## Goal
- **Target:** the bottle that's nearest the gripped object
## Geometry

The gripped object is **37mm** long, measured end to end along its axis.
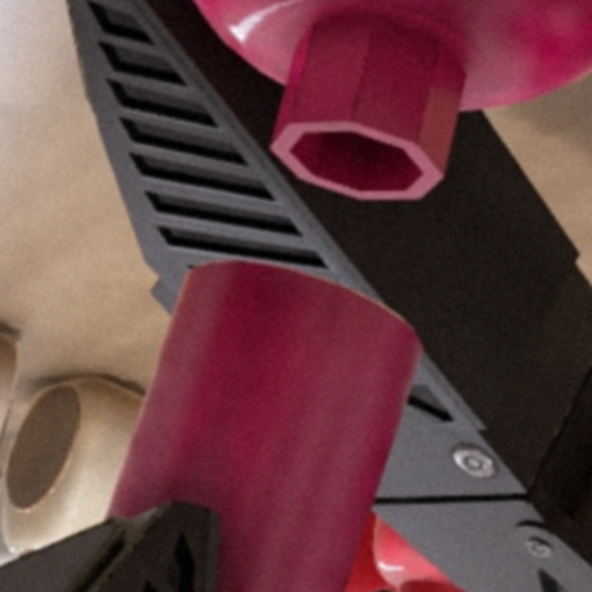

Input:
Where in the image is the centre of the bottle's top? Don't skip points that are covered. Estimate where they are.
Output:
(356, 163)

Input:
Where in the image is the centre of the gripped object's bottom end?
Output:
(306, 308)

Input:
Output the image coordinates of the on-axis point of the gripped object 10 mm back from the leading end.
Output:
(263, 437)

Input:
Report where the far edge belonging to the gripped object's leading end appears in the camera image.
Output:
(299, 339)

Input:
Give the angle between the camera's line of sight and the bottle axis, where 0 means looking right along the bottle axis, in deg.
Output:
66

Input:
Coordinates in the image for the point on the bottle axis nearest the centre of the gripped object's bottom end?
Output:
(312, 338)

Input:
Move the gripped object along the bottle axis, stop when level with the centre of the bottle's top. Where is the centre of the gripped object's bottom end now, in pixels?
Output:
(351, 125)

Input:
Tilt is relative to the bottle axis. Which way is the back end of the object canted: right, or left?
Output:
It's canted left.

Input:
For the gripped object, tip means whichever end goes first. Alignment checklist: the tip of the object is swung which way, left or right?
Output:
right

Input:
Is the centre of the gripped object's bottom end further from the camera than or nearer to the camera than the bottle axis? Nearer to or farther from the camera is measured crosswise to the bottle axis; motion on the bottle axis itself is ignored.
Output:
nearer

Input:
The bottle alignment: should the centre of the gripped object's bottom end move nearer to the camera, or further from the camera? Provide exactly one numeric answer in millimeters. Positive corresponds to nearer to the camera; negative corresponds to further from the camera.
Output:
-6.2

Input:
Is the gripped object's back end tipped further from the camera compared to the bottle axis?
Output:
yes

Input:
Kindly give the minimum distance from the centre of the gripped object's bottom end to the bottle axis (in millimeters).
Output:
6.2
